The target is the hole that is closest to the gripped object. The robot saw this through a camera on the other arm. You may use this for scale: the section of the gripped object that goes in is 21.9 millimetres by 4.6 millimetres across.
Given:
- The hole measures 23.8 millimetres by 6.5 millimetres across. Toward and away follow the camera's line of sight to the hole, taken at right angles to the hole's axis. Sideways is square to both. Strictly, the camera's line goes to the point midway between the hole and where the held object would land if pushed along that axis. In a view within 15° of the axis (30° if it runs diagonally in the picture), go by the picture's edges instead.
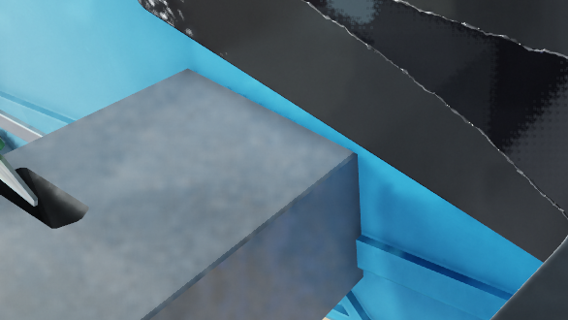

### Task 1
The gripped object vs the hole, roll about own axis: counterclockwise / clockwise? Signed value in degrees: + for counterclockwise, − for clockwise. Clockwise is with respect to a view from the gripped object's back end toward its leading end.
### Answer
-3
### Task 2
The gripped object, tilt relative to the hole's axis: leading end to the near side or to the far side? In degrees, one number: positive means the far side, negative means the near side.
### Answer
2
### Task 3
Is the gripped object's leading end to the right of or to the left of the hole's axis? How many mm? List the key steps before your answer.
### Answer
Leading end at [18, 191], hole at [39, 197]
Gap along the axis ≈ 4.2 mm
Pushed straight in, it lands at [24, 205]
Its miss has a component of 17.2 px left
Scale that way ≈ 7.05 px/mm
Offset = 17.2 / 7.05 = 2.4 mm
Answer: Left, 2.4 mm
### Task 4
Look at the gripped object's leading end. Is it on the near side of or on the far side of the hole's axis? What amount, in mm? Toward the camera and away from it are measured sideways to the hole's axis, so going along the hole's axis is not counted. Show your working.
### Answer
Leading end at [18, 191], hole at [39, 197]
Gap along the axis ≈ 4.2 mm
Pushed straight in, it lands at [24, 205]
Its miss has a component of 2.6 px to the near side
Scale that way ≈ 3.1 px/mm
Offset = 2.6 / 3.1 = 0.8 mm
Answer: Near side, 0.8 mm
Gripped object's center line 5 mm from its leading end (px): [5, 177]
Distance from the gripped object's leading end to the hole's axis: 2.6 mm
